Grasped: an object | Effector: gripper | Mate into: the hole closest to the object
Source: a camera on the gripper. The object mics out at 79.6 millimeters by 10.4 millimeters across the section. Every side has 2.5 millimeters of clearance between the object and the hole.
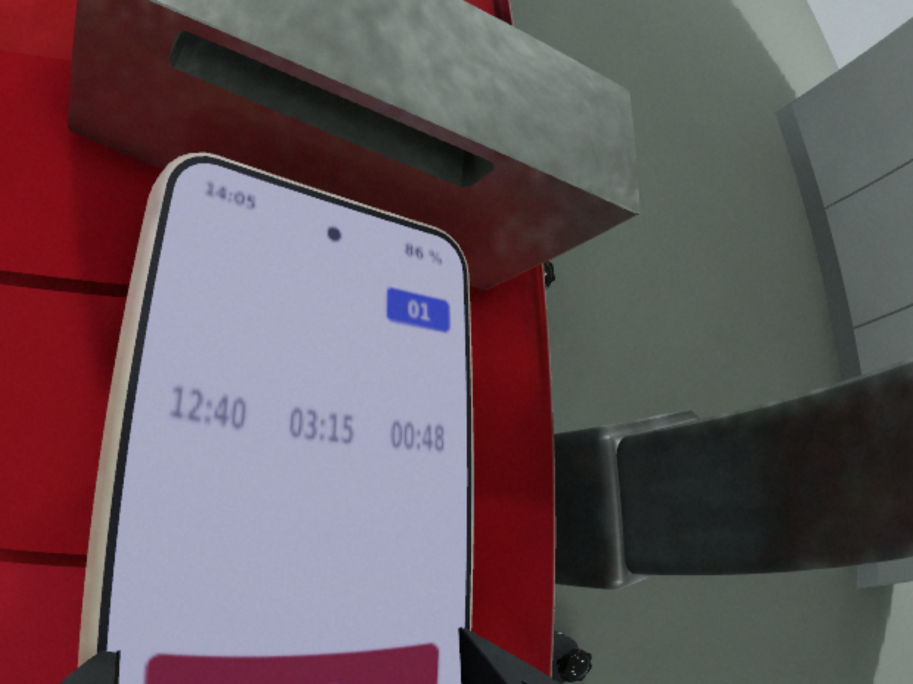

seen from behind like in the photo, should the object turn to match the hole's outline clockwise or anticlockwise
anticlockwise

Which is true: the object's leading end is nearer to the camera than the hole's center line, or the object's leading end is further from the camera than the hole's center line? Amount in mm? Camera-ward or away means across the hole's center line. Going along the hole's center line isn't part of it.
Further, 7.0 mm

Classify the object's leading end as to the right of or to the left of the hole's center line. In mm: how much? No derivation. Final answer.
Right, 2.3 mm

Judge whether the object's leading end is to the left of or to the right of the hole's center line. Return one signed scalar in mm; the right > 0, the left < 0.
2.3
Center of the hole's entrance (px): [335, 116]
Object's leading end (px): [325, 200]
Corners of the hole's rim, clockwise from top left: [178, 27], [499, 165], [466, 189], [166, 65]
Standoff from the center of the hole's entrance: 19.1 mm
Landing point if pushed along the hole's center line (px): [341, 134]
